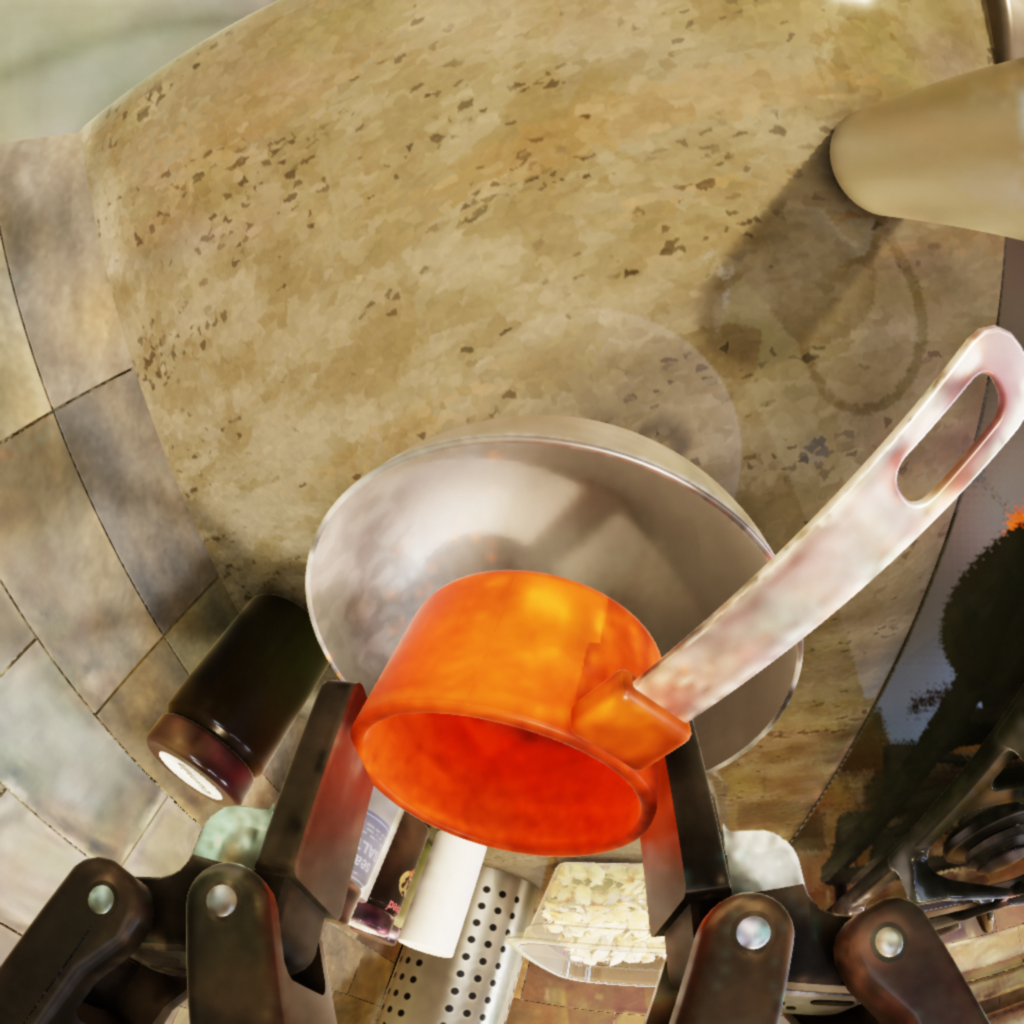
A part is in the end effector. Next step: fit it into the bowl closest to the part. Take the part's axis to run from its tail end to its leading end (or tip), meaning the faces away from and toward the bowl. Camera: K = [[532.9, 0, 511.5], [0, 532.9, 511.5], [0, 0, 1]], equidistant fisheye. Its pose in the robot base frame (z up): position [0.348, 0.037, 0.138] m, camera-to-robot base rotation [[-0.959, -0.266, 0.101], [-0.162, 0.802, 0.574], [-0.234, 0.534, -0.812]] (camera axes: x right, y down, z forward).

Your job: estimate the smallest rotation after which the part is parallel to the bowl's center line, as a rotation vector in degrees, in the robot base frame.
[1, 0, 0]

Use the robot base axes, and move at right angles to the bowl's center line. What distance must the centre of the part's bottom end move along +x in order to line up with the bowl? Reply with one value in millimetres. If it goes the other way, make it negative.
-1.6

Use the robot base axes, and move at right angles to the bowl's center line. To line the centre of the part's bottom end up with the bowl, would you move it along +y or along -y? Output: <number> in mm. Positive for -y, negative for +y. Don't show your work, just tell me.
-15.9

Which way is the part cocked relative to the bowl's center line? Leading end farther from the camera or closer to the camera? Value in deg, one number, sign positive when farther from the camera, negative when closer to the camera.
-1

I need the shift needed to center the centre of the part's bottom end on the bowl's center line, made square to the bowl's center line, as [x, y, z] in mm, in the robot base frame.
[-1.6, 15.9, 0.0]

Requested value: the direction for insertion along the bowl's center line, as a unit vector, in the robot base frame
[0.00, 0.00, -1.00]

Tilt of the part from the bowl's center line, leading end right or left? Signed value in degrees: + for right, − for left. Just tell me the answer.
0

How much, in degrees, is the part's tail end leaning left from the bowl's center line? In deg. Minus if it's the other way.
0

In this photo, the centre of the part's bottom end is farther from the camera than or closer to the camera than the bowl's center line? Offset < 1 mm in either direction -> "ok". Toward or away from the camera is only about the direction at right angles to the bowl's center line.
closer

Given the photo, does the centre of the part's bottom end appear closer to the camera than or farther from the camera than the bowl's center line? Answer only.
closer

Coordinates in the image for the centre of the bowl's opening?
(537, 677)

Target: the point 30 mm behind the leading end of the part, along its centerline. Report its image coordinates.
(498, 789)

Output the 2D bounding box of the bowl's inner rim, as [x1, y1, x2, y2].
[310, 443, 798, 796]

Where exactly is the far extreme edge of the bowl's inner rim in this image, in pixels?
(506, 784)

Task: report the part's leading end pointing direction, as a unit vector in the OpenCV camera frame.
[0.24, -0.54, 0.80]

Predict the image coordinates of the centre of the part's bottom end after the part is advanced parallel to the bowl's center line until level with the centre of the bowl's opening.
(544, 631)

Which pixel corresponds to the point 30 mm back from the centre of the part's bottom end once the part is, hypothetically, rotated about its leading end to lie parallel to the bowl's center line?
(500, 788)
